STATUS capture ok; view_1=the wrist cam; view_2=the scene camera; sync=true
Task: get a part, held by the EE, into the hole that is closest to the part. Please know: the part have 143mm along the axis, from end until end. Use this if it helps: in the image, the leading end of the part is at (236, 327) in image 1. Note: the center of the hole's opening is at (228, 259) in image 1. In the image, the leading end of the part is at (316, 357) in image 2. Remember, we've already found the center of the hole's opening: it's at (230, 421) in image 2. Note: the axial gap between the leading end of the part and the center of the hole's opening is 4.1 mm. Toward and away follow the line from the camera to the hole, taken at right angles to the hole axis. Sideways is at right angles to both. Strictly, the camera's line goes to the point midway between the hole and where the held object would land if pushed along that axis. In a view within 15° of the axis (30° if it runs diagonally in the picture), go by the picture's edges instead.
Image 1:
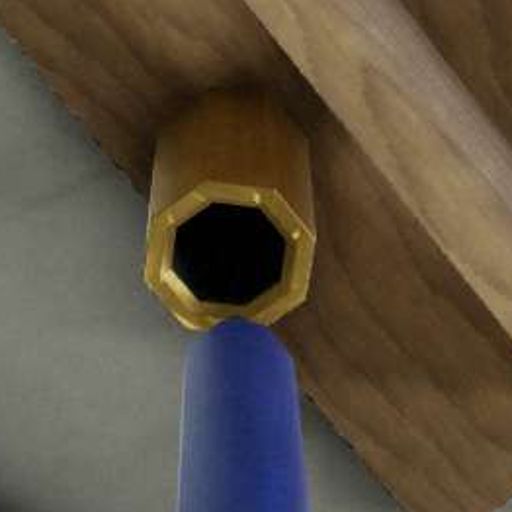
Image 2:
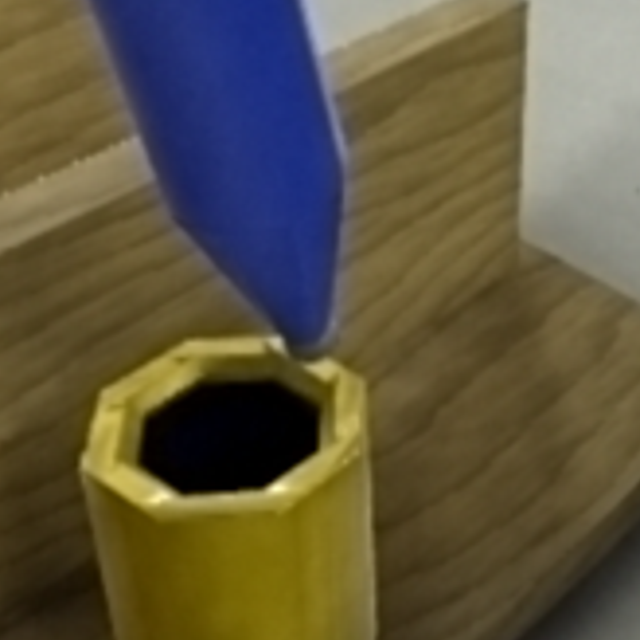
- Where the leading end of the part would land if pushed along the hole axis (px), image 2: (319, 401)
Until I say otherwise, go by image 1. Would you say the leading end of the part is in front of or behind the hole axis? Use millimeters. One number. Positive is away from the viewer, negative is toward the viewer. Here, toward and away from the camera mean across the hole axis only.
5.7
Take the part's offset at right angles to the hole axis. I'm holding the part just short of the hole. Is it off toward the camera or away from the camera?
It's off away from the camera.
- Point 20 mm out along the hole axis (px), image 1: (228, 349)
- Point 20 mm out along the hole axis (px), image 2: (202, 176)
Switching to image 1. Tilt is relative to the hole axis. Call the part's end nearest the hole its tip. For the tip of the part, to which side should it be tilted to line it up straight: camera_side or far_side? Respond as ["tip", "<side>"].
["tip", "camera_side"]
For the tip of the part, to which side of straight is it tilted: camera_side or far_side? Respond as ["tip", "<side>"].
["tip", "far_side"]
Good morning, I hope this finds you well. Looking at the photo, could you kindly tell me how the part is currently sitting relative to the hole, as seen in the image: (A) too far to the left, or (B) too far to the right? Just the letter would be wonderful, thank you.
B
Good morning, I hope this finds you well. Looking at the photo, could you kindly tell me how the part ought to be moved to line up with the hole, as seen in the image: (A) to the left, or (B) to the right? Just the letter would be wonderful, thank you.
A
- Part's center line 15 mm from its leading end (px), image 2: (259, 180)
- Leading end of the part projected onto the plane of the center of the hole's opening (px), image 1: (236, 309)
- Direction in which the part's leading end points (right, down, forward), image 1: [0.01, -0.16, 0.99]
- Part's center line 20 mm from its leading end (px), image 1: (238, 390)
